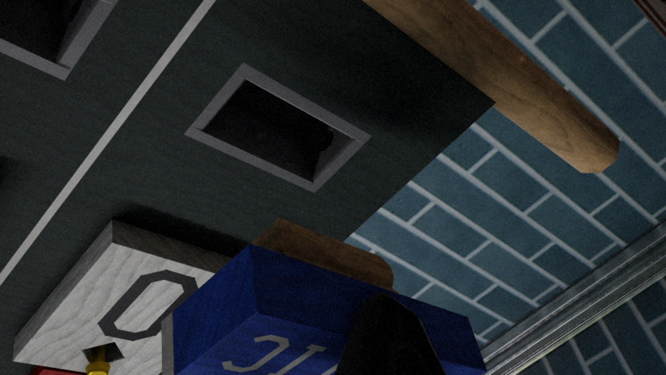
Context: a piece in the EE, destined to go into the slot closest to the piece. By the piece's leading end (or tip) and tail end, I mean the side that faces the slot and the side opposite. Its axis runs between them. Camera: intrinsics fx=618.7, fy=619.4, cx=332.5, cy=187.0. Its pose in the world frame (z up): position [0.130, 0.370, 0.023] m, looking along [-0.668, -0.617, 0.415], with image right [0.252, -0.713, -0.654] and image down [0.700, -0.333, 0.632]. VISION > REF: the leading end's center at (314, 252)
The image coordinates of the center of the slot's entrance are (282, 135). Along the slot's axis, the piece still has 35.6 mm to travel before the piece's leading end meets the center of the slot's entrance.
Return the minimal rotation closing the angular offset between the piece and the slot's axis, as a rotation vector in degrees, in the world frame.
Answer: [0, 6, 0]
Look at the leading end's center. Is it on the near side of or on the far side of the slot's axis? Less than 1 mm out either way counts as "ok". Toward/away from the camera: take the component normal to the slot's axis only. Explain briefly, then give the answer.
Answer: Leading end at (314, 252), slot at (282, 135)
Gap along the axis ≈ 35.6 mm
Pushed straight in, it lands at (287, 164)
Its miss has a component of 29.9 px to the far side
Scale that way ≈ 2.42 px/mm
Offset = 29.9 / 2.42 = 12.4 mm
Final answer: Far side
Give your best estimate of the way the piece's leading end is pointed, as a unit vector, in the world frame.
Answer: [-1.00, -0.01, -0.09]
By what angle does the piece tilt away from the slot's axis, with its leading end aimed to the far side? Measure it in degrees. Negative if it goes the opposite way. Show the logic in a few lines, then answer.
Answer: If it were straight, the piece would be seen about 53° from end-on
It's seen about 56° from end-on
Its tail end leans 56 - 53 = 3° to the far side, so its leading end points to the near side
Final answer: -3
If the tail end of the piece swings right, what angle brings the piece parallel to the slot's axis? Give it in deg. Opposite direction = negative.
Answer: 5
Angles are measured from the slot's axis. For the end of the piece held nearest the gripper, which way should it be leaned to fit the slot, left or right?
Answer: right
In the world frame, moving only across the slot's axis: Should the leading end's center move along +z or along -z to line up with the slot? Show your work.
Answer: Move right ≈ 1.3 mm, along [-0.01, -0.61, -0.79]
Move to the far side ≈ -12.3 mm, along [0.01, -0.79, 0.61]
z: 1.3 × -0.79 + -12.3 × 0.61 = -8.5 mm
Final answer: -z
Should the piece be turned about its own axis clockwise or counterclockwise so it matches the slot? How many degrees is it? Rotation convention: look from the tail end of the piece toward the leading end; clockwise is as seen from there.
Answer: 1° clockwise
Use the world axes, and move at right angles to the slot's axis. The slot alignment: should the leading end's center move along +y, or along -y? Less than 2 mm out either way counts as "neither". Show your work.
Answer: Move right ≈ 1.3 mm, along [-0.01, -0.61, -0.79]
Move to the far side ≈ -12.3 mm, along [0.01, -0.79, 0.61]
y: 1.3 × -0.61 + -12.3 × -0.79 = 8.9 mm
Final answer: +y
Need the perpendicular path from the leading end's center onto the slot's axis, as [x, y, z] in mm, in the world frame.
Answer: [-0.1, 8.9, -8.6]
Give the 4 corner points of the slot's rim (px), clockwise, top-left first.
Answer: (246, 79), (355, 139), (313, 181), (203, 130)
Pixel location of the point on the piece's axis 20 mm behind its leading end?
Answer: (328, 318)
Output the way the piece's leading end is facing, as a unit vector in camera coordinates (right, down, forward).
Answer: [-0.19, -0.75, 0.63]
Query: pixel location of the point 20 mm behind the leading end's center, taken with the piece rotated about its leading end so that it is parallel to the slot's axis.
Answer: (334, 314)
